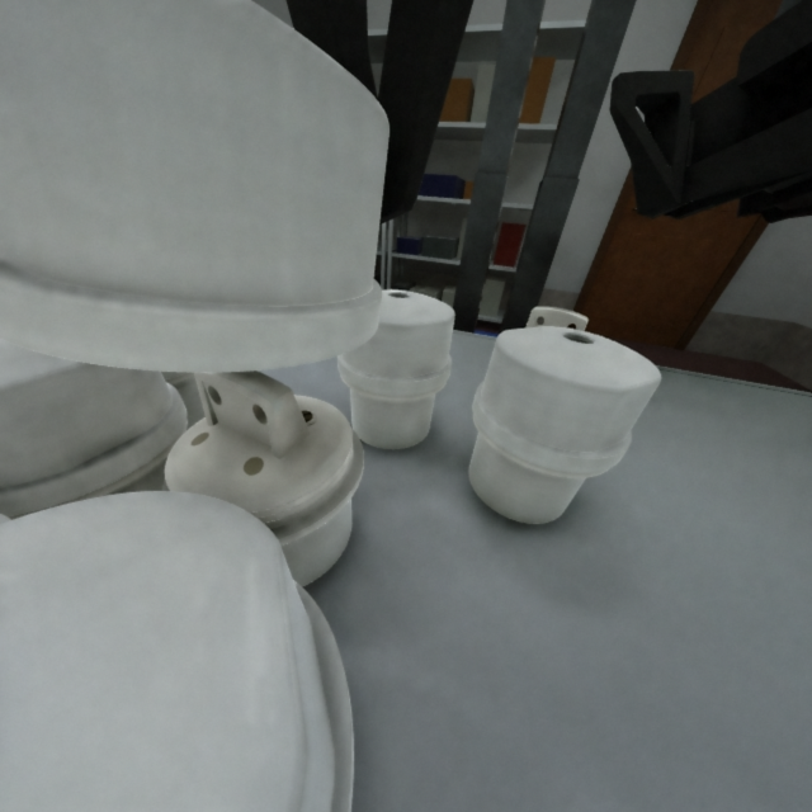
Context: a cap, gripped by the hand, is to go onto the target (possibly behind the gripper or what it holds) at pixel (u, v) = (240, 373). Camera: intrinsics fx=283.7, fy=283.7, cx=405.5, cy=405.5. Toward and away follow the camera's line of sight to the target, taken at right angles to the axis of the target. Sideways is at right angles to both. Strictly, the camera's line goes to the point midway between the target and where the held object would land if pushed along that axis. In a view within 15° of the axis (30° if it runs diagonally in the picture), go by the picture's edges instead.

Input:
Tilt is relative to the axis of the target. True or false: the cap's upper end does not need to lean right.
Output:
true
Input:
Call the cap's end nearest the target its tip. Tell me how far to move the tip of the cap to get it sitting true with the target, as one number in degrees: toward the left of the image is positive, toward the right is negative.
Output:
-6°
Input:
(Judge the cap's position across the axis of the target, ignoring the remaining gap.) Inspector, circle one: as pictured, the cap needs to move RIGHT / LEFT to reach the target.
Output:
Left
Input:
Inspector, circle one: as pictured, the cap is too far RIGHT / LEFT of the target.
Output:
Right
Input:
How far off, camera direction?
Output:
6 mm too close to the camera.
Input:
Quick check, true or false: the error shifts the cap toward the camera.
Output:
True
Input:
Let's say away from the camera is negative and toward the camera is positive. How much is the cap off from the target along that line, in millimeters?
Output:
+6 mm
